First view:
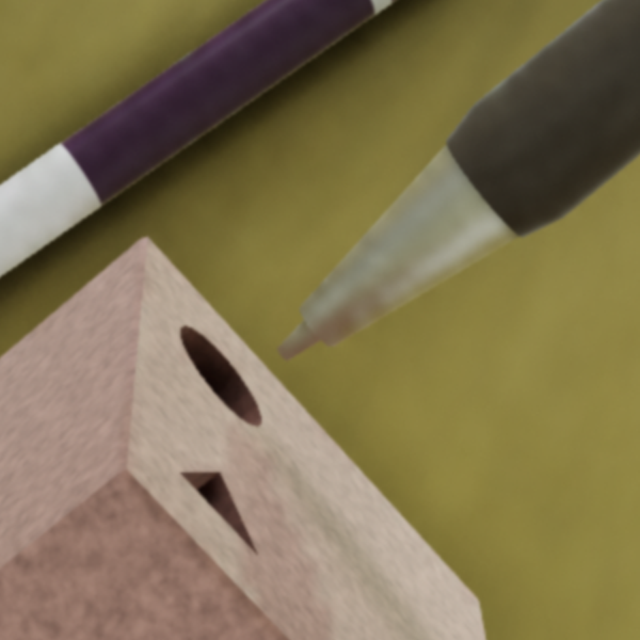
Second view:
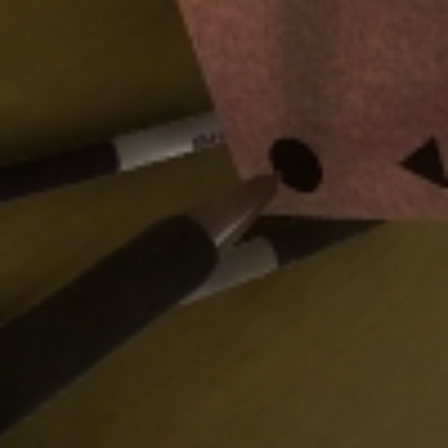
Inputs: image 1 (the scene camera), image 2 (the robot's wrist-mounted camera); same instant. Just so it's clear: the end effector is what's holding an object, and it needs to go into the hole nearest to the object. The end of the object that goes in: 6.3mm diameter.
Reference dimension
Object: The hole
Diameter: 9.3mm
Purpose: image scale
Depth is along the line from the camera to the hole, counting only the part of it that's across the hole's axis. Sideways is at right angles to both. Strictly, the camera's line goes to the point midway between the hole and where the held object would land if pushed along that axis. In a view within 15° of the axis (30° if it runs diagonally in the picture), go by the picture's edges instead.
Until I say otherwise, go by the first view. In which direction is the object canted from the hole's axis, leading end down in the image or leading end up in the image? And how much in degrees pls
down, 0.9 degrees
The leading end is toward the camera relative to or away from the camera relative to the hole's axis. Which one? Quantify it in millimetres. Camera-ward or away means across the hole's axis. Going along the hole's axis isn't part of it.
toward, 1 mm
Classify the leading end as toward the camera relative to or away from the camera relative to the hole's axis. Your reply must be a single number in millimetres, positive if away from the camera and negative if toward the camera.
-1
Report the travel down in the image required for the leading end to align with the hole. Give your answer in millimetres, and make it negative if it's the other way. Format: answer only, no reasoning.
-2
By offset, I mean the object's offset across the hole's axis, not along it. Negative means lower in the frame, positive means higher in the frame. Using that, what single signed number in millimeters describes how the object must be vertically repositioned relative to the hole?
+2 mm
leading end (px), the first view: x=282, y=354
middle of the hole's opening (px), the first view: x=221, y=376
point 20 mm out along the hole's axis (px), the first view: x=434, y=203
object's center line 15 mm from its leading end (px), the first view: x=443, y=221
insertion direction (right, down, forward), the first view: [-0.74, 0.56, 0.38]
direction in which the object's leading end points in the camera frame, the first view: [-0.73, 0.58, 0.37]
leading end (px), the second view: x=280, y=173
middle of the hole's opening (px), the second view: x=295, y=165
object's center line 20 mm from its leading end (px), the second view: x=184, y=249
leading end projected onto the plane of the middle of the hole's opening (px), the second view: x=300, y=157
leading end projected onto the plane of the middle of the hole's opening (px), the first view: x=232, y=394
